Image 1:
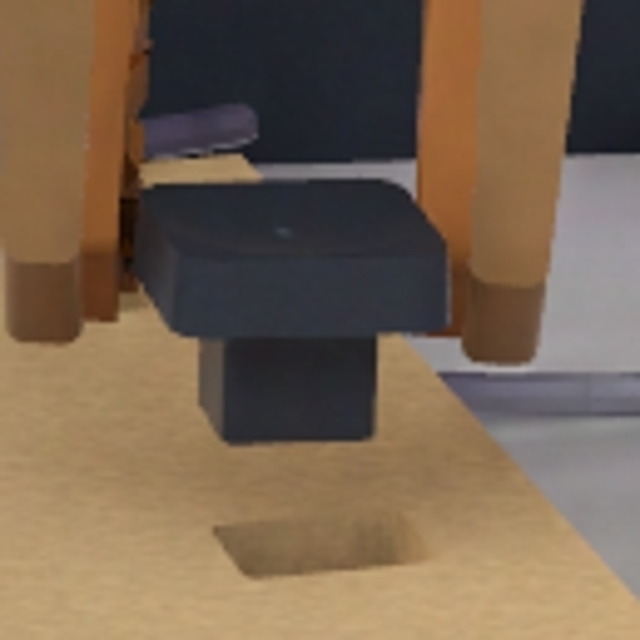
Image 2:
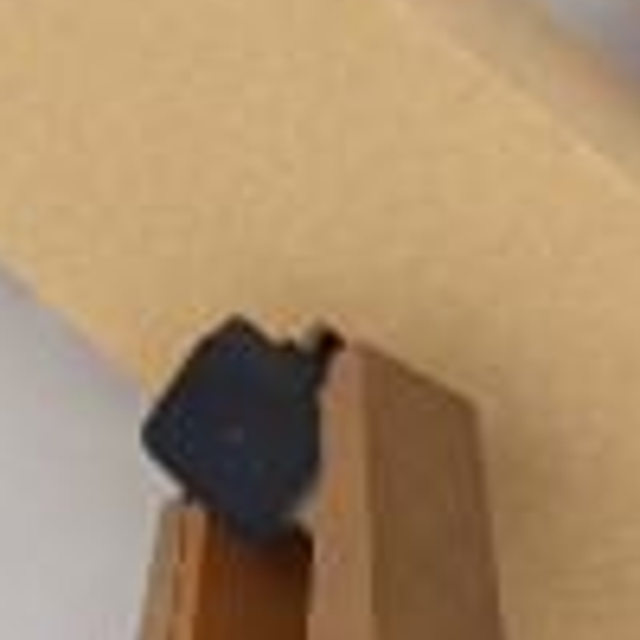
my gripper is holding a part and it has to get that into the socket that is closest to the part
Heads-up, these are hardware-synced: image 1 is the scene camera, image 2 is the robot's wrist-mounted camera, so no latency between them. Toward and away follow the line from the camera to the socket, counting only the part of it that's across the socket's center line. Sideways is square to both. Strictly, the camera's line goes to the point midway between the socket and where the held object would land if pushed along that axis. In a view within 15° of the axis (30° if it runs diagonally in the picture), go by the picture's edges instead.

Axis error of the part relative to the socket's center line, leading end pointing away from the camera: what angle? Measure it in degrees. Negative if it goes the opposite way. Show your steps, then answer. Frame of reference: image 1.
If it were straight, the part would be seen about 74° from end-on
It's seen about 72° from end-on
Its tail end leans 74 - 72 = 2° nearer to the camera, so its leading end points further from the camera
Final answer: 2
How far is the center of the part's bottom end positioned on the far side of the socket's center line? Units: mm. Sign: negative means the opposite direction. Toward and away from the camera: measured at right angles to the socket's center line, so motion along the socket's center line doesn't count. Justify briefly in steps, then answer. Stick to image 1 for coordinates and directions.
Image 1: leading end at x=286, y=419, socket at x=322, y=543
Image 2: leading end at x=297, y=395, socket at x=331, y=392
Let g be the gap along the axis, d the offset away from image 1's camera, and s the offset to the right in image 1
s ≈ -1.8 mm
In image 1 it looks 7.0 mm out along the axis: 0.96 g + 0.29 d = 7.0
In image 2 it looks -1.8 mm across the axis (down is positive): 1.0 d + 0.05 s = -1.8
Solving: g = 7.8 mm, d = -1.7 mm
Final answer: -1.7
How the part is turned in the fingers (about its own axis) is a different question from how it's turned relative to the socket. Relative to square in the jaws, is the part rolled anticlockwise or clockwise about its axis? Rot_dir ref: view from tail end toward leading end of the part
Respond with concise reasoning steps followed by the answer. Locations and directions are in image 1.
Across its leading end, its midline runs from x=209, y=421 to x=362, y=416
Square in the fingers, that would run from x=207, y=416 to x=364, y=421
So it's rolled about 12° anticlockwise
Final answer: Anticlockwise
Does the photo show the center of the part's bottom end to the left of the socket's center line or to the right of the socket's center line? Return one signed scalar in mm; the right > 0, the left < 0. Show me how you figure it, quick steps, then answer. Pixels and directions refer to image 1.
Leading end at x=286, y=419, socket at x=322, y=543
Gap along the axis ≈ 7.8 mm
Pushed straight in, it lands at x=290, y=553
Its miss has a component of 32.4 px to the left
Scale that way ≈ 18.04 px/mm
Offset = 32.4 / 18.04 = 1.8 mm
Final answer: -1.8
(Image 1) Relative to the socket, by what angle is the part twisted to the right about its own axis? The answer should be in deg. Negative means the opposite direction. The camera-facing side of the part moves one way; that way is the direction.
-1
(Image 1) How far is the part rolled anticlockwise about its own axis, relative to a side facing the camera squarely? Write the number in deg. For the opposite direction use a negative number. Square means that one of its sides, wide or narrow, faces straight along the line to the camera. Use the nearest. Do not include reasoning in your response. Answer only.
12
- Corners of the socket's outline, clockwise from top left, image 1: x=207, y=526, x=396, y=508, x=440, y=561, x=246, y=580
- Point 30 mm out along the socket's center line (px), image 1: x=304, y=19
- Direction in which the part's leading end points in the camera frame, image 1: [-0.05, 0.96, 0.27]
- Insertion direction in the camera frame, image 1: [0.01, 0.97, 0.24]
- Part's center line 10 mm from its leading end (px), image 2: x=240, y=435
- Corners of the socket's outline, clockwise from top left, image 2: x=317, y=317, x=402, y=388, x=345, y=467, x=263, y=396
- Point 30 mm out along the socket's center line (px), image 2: x=177, y=516
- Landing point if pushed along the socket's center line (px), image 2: x=332, y=368
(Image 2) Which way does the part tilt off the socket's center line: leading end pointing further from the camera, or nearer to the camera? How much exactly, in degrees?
4° nearer
